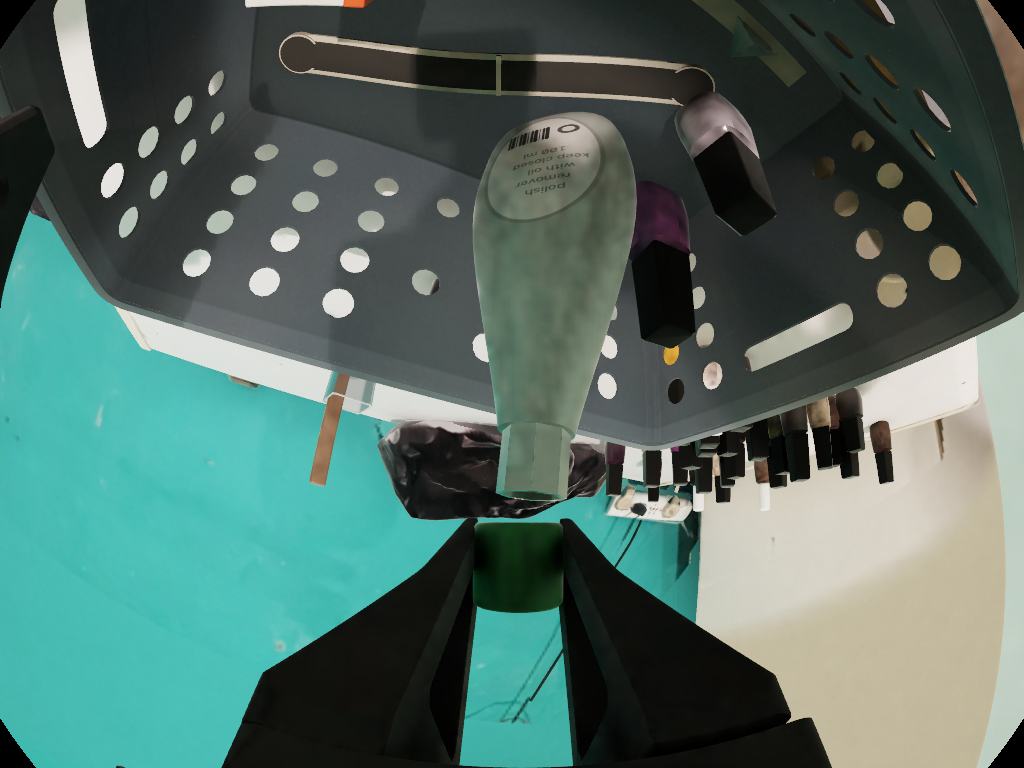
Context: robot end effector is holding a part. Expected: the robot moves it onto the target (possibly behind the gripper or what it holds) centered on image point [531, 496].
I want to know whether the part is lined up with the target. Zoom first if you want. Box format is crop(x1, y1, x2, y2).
crop(400, 460, 590, 650)
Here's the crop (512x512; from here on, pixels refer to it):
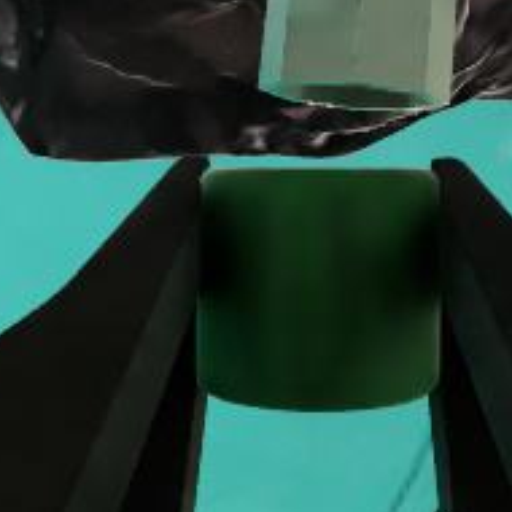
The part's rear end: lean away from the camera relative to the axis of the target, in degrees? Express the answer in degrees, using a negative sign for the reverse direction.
4
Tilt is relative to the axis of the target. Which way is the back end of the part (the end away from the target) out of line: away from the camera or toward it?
Away from the camera
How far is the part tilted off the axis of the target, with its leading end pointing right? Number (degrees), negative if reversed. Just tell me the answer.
-5
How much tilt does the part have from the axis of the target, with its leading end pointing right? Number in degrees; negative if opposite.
-5
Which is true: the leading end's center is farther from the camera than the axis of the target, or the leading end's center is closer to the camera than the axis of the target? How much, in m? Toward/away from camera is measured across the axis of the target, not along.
Farther, 0.0026 m
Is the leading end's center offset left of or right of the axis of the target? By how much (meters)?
Left, 0.0026 m
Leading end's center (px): (319,168)
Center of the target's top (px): (353,97)
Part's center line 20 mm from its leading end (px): (317,372)
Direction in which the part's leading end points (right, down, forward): [0.01, -0.95, 0.33]
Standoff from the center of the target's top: 0.0068 m
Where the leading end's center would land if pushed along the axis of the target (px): (326,98)
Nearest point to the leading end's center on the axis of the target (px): (347,168)
